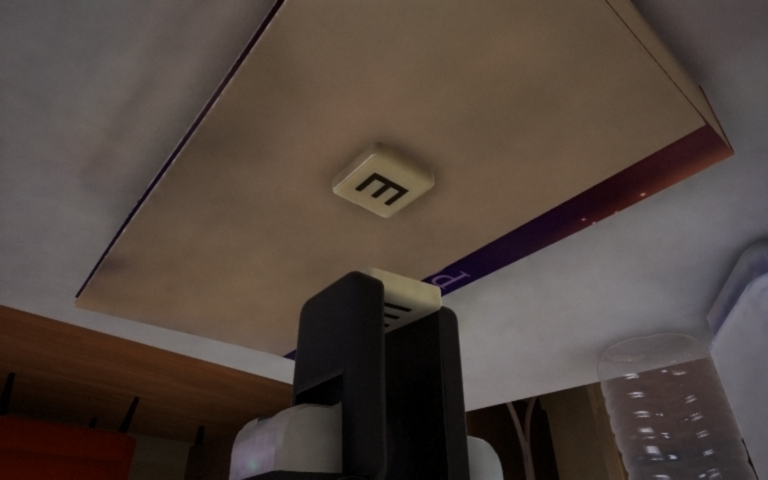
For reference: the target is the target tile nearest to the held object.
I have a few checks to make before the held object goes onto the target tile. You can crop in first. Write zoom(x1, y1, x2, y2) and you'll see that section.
zoom(260, 150, 520, 410)
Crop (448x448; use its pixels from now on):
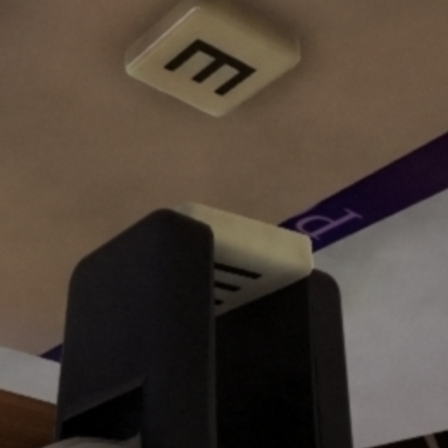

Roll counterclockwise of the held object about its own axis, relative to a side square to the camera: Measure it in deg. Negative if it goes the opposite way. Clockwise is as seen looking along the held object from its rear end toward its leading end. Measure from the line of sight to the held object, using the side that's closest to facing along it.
-30

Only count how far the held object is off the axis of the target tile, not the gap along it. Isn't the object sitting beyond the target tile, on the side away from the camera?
Yes

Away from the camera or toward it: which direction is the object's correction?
Toward the camera.

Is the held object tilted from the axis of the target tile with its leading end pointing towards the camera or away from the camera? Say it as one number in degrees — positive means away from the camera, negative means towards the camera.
0

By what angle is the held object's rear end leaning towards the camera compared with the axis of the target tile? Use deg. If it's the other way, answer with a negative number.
0

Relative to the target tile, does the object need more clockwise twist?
Yes.
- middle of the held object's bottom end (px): (213, 248)
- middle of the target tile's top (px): (212, 68)
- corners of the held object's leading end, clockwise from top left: (115, 260), (184, 197), (316, 236), (237, 290)
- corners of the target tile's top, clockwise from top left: (119, 74), (202, 2), (306, 61), (220, 122)
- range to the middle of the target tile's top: 12.5 cm
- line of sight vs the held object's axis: 63°
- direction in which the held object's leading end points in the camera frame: [0.00, -0.84, 0.55]
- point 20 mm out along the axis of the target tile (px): (214, 185)
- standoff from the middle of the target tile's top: 27.7 mm
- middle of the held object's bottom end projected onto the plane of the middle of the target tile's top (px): (211, 82)
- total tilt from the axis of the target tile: 1°
